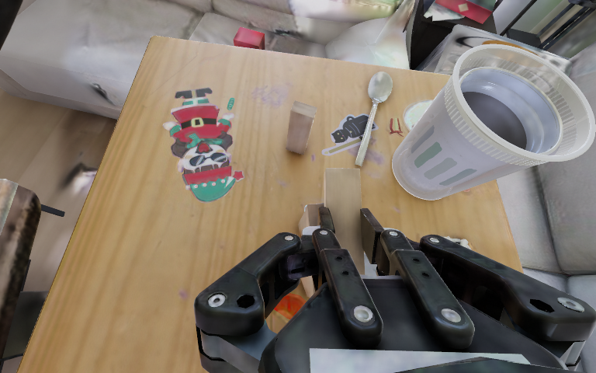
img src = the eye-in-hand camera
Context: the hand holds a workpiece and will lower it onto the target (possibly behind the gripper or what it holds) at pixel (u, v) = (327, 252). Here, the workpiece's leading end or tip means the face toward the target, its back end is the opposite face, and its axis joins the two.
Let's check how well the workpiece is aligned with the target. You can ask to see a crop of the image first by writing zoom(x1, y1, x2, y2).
zoom(180, 93, 460, 373)
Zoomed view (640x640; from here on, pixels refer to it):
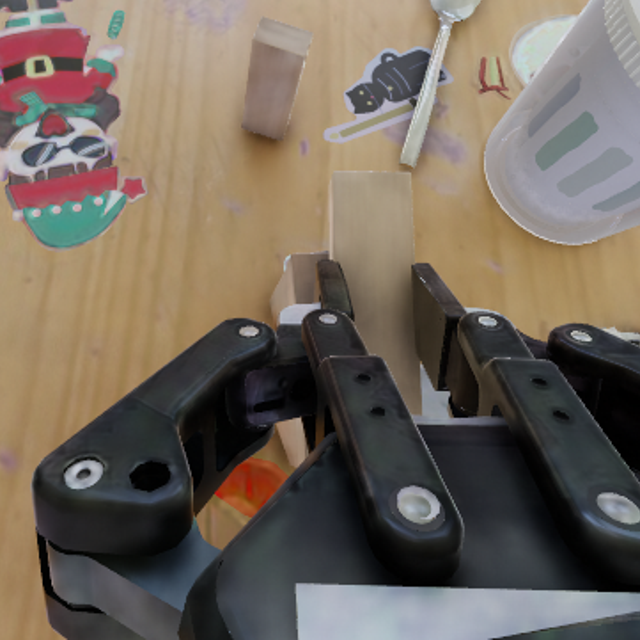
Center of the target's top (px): (336, 364)
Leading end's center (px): (367, 296)
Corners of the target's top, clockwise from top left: (290, 251), (362, 251), (390, 494), (306, 499)
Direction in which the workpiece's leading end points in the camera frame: [0.01, 0.26, 0.96]

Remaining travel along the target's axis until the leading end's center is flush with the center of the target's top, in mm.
Can't tell exactly from nearly end-on: roughly 3 to 23 mm. A look from the side would help.
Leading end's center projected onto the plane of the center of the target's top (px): (361, 301)
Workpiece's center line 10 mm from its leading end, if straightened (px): (376, 288)

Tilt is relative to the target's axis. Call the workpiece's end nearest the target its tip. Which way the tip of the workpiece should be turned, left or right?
It should be turned to the left.

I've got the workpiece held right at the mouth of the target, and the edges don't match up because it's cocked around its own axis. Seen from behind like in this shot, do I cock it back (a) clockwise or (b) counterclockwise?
b

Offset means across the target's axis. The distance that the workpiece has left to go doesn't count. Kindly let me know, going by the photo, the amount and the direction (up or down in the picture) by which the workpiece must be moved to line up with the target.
Down, 21 mm

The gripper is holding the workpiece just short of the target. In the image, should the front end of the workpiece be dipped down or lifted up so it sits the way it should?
down

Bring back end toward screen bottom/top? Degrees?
Toward screen top, 7°

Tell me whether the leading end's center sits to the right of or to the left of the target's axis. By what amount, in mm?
9 mm right

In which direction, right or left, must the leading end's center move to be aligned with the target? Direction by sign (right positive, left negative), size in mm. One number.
-9
